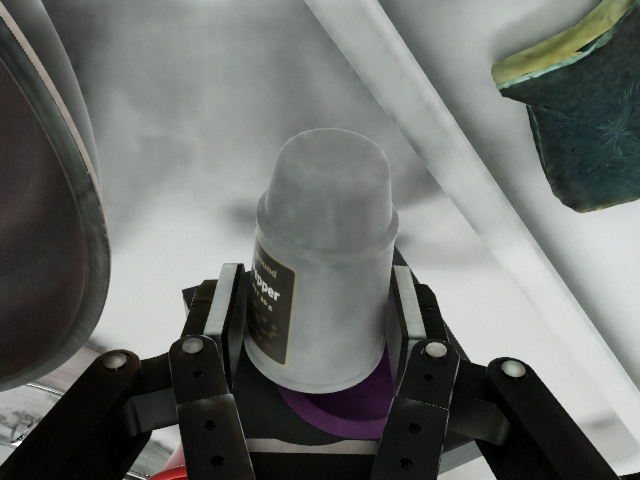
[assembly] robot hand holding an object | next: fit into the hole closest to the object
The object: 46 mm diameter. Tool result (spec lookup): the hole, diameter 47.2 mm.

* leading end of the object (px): (314, 334)
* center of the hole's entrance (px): (356, 354)
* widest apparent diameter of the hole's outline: 140 px
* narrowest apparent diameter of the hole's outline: 121 px
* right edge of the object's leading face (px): (384, 346)
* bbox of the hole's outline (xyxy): [287, 298, 425, 420]
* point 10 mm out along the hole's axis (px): (360, 339)
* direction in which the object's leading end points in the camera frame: [-0.08, 0.76, 0.65]
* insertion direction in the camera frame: [-0.07, 0.66, 0.75]
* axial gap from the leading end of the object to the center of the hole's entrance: 10.0 mm
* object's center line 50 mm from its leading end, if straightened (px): (326, 232)
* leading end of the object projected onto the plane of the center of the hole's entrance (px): (312, 350)
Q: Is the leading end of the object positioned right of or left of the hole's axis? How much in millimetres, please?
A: left, 15.0 mm
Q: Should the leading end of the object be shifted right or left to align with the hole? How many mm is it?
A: right, 15.0 mm
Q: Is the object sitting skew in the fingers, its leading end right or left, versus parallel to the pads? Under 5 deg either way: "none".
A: none
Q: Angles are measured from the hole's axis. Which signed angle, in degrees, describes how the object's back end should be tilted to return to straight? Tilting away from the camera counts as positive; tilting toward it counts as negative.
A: -8°
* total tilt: 8 deg
